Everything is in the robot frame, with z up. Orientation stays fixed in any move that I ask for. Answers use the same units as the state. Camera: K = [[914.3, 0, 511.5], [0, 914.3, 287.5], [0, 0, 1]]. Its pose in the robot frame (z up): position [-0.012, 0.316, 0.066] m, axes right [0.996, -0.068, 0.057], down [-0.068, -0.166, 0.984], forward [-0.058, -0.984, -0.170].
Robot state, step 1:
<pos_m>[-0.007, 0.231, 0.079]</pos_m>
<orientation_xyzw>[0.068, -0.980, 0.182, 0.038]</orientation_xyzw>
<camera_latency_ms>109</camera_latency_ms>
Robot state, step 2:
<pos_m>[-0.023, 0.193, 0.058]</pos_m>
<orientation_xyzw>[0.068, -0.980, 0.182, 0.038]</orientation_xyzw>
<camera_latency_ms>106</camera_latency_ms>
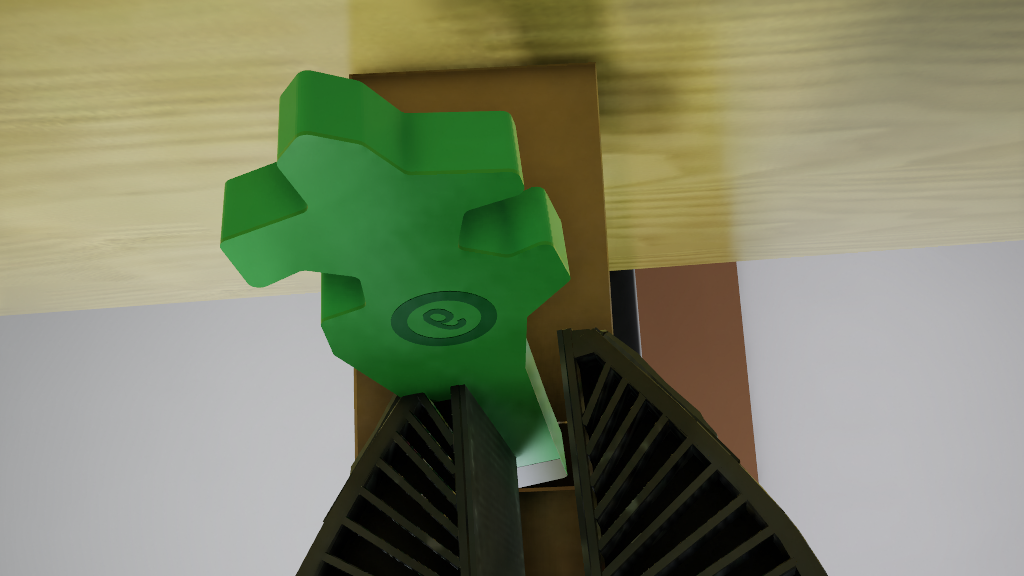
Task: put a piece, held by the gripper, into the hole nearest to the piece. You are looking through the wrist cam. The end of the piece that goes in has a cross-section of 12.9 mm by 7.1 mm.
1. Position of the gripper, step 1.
[-0.007, 0.231, 0.079]
